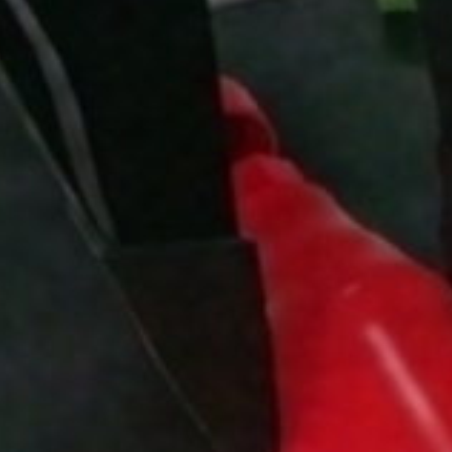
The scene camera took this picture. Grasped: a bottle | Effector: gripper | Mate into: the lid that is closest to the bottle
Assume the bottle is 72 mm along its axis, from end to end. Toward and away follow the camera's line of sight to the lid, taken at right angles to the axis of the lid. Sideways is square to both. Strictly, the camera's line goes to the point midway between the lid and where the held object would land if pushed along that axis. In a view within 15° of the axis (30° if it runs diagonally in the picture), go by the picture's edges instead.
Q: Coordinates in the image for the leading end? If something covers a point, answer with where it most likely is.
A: x=250, y=199

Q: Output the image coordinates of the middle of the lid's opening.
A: x=218, y=163

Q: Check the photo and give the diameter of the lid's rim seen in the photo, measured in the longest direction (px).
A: 110

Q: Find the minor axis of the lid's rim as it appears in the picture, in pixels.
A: 86

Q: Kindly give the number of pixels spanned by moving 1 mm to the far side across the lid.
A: 5.0

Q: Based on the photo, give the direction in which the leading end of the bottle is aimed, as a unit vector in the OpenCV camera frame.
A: [-0.26, -0.54, 0.80]

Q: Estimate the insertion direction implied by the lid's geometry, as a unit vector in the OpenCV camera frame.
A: [-0.24, -0.52, 0.82]

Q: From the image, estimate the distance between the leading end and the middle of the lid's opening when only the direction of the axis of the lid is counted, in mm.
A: 13

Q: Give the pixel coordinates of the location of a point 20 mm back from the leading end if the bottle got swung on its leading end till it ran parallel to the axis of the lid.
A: x=305, y=287

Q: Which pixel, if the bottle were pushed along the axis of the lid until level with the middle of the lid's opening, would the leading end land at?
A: x=221, y=152

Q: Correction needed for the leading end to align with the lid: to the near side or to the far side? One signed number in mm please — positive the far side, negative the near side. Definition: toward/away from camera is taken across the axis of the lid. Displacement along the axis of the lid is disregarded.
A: +2

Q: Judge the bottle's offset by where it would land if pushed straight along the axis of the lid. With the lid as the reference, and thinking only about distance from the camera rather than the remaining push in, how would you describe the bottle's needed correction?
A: Further from the camera

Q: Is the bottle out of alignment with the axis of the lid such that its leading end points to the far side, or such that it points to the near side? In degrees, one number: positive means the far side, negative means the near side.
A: -2

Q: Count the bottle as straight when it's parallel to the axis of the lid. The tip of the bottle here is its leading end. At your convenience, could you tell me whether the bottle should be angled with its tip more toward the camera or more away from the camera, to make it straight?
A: Away

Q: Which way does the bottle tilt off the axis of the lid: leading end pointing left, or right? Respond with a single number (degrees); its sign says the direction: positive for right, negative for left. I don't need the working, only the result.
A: 0
